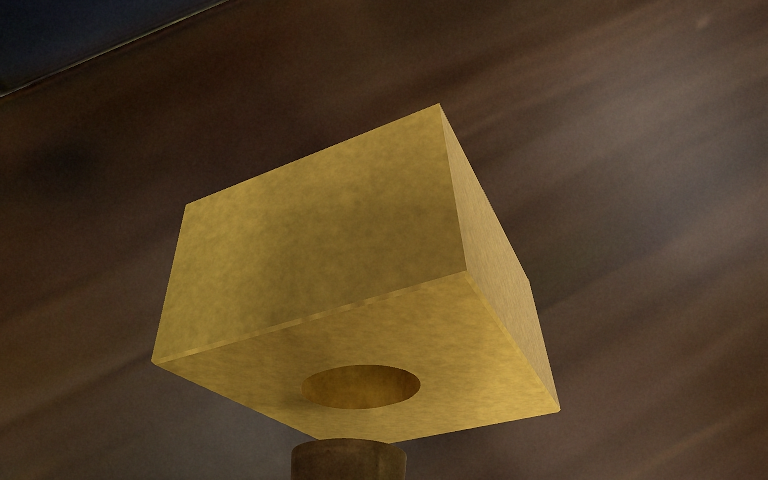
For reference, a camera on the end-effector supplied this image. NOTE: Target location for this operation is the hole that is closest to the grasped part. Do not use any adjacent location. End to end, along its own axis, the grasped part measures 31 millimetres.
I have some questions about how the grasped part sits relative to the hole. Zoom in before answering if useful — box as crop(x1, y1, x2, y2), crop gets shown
crop(210, 210, 480, 480)
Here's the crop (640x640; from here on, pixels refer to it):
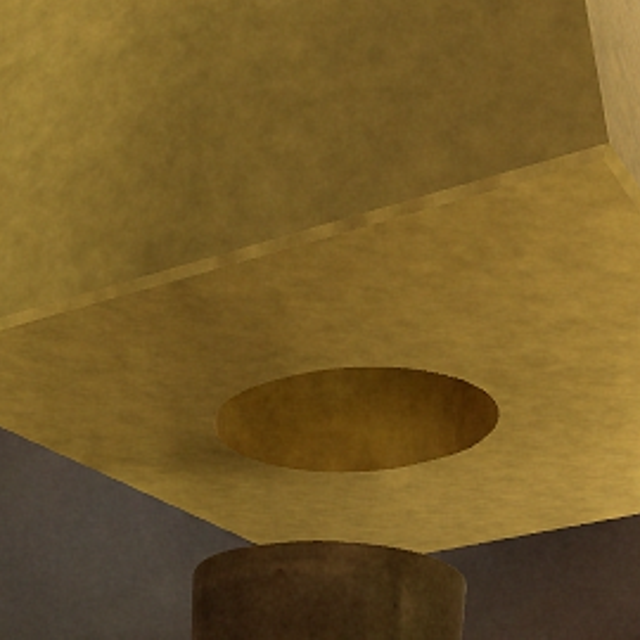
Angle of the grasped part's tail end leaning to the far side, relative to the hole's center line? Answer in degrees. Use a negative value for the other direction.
0
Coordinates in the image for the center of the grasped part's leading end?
(330,577)
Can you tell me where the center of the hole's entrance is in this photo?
(357,424)
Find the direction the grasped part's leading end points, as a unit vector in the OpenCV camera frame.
[0.02, -0.81, 0.59]
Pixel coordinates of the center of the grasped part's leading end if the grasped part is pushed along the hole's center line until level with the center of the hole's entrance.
(329,421)
